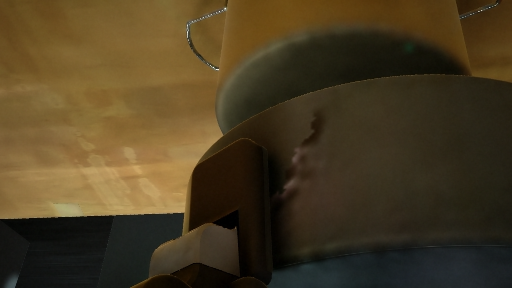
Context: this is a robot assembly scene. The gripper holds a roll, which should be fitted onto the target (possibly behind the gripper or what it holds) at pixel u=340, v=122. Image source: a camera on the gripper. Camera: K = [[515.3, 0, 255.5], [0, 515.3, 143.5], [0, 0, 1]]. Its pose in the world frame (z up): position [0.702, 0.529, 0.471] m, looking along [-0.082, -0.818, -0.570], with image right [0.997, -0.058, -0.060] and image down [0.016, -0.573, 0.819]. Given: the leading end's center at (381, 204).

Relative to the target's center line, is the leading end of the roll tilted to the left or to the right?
left
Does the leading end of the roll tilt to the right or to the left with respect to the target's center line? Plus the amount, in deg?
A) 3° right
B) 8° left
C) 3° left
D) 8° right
C
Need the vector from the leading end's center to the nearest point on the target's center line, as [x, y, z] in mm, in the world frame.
[-15.4, 20.4, 0.0]
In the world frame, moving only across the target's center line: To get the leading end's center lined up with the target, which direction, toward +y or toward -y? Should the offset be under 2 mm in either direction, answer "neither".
+y
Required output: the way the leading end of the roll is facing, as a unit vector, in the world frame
[-0.05, 0.00, -1.00]
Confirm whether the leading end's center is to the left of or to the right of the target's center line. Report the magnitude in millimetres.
12.3 mm right
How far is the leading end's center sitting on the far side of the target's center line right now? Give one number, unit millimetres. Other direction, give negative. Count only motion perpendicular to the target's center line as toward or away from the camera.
+22.4
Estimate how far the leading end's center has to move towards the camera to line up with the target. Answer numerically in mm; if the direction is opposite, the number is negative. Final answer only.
+22.4
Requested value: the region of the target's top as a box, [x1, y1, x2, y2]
[218, 28, 474, 185]
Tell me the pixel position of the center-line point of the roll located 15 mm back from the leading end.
(387, 243)
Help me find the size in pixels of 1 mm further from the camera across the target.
1.7
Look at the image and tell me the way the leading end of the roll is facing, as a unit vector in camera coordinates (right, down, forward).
[0.01, -0.82, 0.57]
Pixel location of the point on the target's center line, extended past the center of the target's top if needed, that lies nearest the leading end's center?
(343, 174)
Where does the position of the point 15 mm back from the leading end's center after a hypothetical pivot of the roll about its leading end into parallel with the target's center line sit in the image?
(385, 243)
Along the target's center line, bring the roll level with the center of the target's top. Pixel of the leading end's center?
(377, 155)
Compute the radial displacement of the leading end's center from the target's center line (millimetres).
25.6
